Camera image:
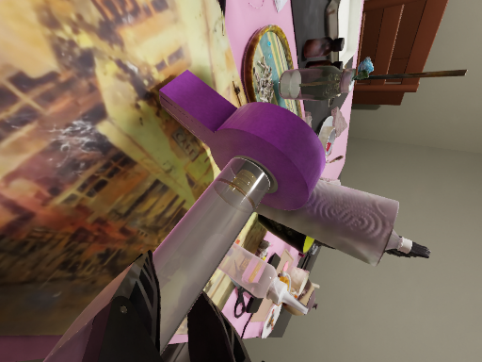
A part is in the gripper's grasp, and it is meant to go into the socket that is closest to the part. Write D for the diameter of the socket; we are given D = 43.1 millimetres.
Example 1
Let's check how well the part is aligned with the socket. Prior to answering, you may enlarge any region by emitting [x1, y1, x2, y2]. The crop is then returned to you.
[80, 100, 300, 320]
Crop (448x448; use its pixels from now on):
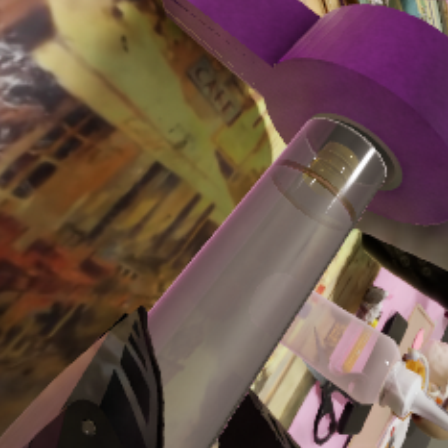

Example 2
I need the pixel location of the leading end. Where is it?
(343, 153)

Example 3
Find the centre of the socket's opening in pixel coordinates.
(353, 154)

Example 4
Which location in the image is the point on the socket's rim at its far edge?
(341, 169)

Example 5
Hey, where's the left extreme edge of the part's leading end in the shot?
(305, 125)

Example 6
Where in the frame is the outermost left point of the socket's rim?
(314, 125)

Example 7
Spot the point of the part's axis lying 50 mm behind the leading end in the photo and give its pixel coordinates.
(274, 247)

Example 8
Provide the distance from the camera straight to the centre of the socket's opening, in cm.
17.3 cm

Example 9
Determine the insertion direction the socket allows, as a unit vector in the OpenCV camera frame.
[0.56, -0.73, 0.40]

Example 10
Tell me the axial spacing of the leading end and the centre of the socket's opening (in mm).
5.1 mm

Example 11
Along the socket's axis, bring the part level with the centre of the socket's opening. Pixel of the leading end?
(349, 145)

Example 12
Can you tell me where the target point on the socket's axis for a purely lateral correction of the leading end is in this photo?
(346, 162)

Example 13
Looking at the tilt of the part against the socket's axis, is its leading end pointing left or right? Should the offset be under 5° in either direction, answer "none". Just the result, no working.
none

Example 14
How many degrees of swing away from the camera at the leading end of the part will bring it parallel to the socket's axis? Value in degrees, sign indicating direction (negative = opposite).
-1
